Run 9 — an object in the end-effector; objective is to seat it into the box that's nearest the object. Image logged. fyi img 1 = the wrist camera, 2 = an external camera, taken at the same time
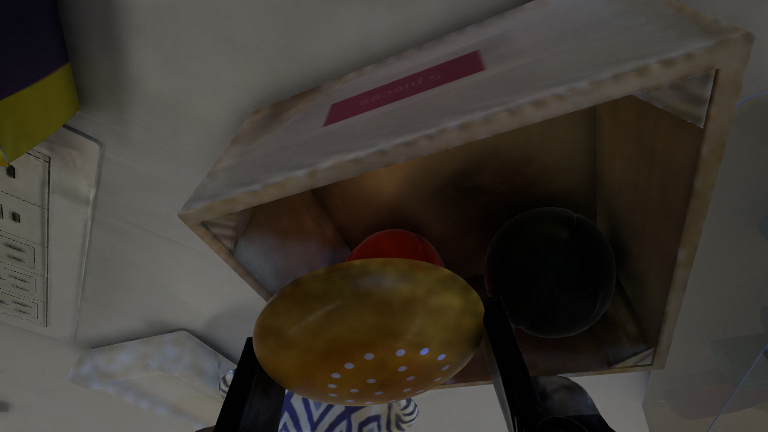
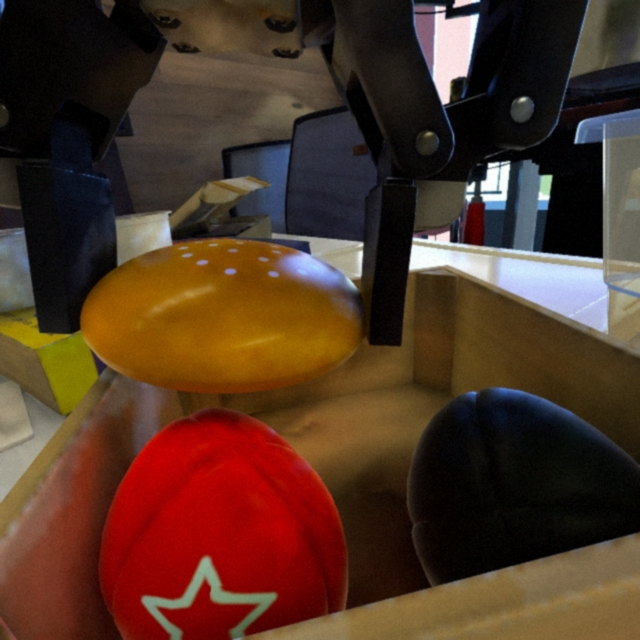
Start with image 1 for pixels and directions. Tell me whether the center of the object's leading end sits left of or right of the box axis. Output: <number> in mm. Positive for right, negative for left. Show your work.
Leading end at (371, 325), box at (462, 304)
Gap along the axis ≈ 9.0 mm
Pushed straight in, it lands at (373, 301)
Its miss has a component of 88.5 px left
Scale that way ≈ 2.94 px/mm
Offset = 88.5 / 2.94 = 30.1 mm
So: -30.1
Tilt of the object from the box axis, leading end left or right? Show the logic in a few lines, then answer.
Leading end at (371, 325)
20 mm back along its center line: (377, 388)
If it were straight, that would be at (364, 388)
The difference has a component of 12.4 px right
At about 3.49 px/mm, that's 12.4 / 3.49 = 3.6 mm
Its tail end leans asin(3.6 / 20) = 10° that way, so its leading end points left
So: Left
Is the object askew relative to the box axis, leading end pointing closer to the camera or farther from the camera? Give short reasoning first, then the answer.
Leading end at (371, 325)
20 mm back along its center line: (377, 388)
If it were straight, that would be at (364, 388)
The difference has a component of 0.8 px farther from the camera
At about 1.48 px/mm, that's 0.8 / 1.48 = 0.5 mm
Its tail end leans asin(0.5 / 20) = 1° that way, so its leading end points closer to the camera
So: Closer
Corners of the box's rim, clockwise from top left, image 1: (197, 221), (716, 65), (654, 365), (369, 392)
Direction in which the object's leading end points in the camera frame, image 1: [-0.11, -0.68, 0.72]
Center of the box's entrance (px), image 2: (346, 348)
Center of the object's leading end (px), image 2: (237, 319)
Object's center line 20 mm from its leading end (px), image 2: (236, 248)
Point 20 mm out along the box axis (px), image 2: (342, 277)
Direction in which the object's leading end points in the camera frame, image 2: [-0.09, 0.90, 0.42]
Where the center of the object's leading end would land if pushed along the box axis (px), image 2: (242, 348)
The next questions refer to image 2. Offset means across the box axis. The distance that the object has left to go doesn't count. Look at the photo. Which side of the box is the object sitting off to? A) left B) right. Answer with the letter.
A
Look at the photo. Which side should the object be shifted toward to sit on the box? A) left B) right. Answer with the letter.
B
